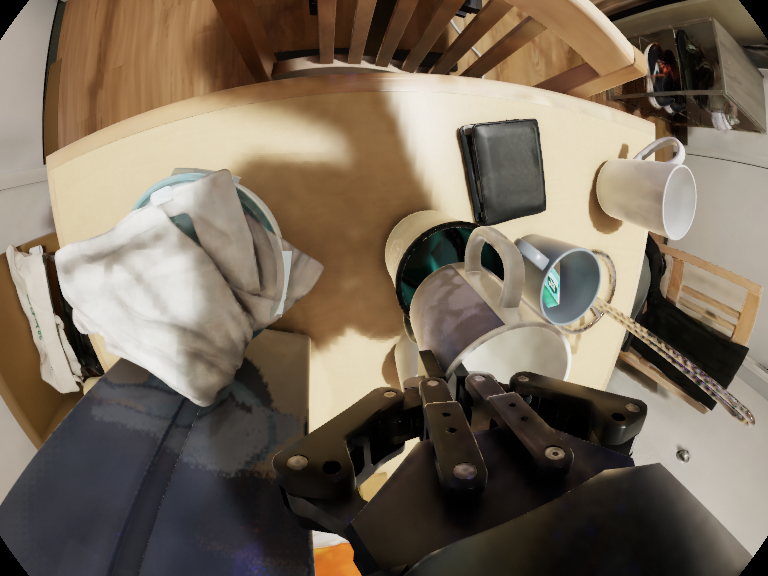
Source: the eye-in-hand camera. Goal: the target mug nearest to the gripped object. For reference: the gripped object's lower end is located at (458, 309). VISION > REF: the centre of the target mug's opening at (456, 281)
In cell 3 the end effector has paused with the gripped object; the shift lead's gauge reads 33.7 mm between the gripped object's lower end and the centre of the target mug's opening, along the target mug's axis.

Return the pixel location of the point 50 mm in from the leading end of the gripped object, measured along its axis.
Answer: (481, 344)
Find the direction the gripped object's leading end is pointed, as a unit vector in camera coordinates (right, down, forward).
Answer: [-0.09, -0.38, 0.92]
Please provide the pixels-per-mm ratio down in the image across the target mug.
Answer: 1.1
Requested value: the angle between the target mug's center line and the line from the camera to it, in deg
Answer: 30°
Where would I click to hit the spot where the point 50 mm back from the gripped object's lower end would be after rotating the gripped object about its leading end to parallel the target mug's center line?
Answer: (485, 343)
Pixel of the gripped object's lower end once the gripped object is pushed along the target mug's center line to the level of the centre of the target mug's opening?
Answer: (444, 291)
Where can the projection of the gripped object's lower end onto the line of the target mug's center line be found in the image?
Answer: (471, 297)
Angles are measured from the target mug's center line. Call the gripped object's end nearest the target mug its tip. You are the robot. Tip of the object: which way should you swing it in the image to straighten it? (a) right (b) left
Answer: b
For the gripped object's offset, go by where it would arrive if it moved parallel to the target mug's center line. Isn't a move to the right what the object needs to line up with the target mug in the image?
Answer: Yes
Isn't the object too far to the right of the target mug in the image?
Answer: No
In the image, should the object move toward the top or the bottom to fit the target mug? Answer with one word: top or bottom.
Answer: top
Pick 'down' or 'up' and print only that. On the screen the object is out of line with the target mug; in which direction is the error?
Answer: down
